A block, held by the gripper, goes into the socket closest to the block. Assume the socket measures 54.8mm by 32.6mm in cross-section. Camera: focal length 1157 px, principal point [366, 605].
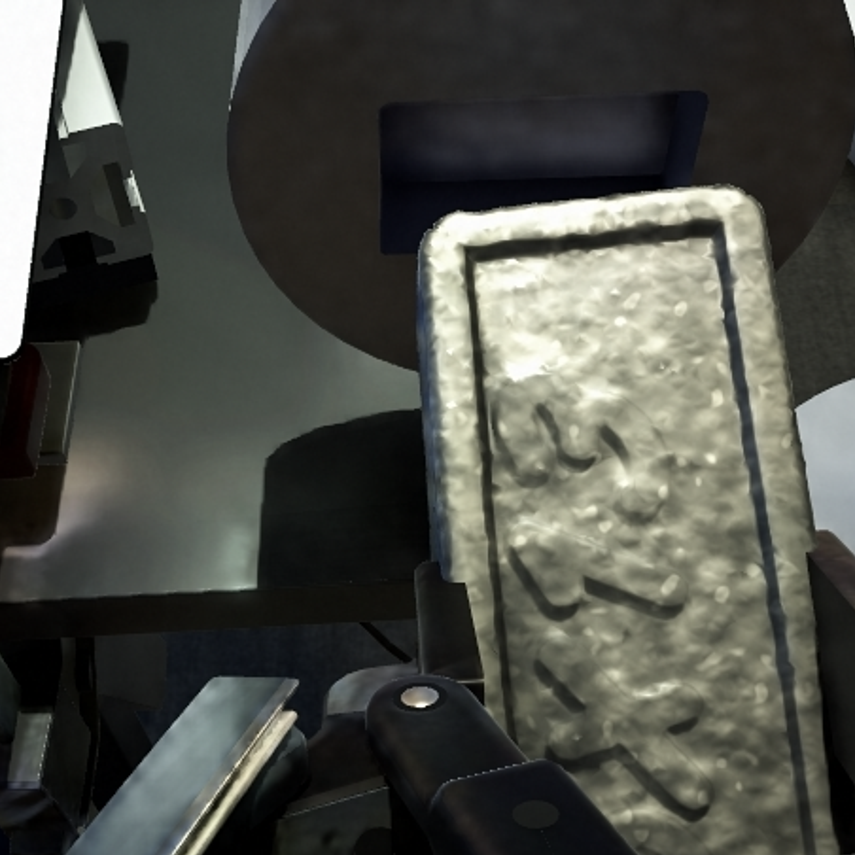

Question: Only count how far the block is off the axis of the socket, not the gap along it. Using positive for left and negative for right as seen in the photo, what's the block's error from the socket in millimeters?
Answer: -5.5 mm
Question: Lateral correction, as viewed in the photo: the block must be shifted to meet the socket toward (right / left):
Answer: Left
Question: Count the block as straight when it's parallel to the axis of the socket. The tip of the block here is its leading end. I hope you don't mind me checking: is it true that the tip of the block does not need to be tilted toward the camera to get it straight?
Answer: Yes
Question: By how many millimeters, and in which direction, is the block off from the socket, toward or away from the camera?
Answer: 8.3 mm toward the camera
